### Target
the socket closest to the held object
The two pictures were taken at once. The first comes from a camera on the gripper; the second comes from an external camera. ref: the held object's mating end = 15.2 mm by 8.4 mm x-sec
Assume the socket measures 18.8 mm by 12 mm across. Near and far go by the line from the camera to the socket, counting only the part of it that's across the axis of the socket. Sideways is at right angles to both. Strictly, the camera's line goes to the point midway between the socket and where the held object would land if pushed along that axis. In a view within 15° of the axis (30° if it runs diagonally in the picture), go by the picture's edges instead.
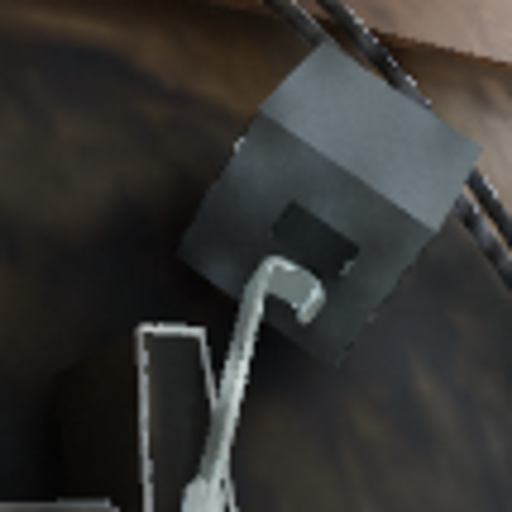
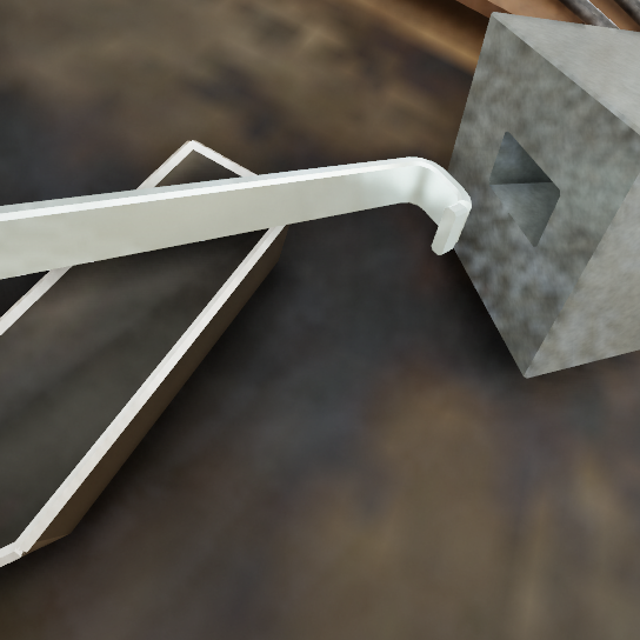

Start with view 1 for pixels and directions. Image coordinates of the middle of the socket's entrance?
(314, 241)
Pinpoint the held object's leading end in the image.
(288, 278)
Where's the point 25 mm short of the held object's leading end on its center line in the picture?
(272, 356)
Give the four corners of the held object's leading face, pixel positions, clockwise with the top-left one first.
(271, 251), (322, 277), (304, 303), (254, 278)
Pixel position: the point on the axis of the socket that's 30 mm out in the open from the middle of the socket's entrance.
(260, 315)
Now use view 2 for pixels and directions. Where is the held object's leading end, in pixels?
(448, 199)
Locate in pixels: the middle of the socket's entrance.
(520, 187)
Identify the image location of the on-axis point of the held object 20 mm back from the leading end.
(337, 221)
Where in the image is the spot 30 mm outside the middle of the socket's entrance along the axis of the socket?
(348, 194)
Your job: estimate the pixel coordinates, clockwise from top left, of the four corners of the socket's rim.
(506, 128), (561, 192), (535, 249), (487, 182)
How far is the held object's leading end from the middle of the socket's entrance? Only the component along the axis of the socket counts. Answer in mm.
13 mm
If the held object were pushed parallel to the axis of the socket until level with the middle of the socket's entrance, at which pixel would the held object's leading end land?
(516, 195)
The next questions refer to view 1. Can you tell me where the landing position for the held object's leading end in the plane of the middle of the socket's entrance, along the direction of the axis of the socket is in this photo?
(310, 246)
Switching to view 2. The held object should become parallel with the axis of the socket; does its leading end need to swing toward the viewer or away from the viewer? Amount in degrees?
Toward, 14°
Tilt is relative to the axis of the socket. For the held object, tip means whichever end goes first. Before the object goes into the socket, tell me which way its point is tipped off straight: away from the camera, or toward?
Away
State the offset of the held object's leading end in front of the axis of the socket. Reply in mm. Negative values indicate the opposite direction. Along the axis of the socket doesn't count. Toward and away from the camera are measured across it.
-1
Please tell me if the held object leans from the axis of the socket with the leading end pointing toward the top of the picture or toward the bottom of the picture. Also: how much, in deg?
Up, 6°
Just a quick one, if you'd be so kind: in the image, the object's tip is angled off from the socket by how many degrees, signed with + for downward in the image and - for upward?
-6°
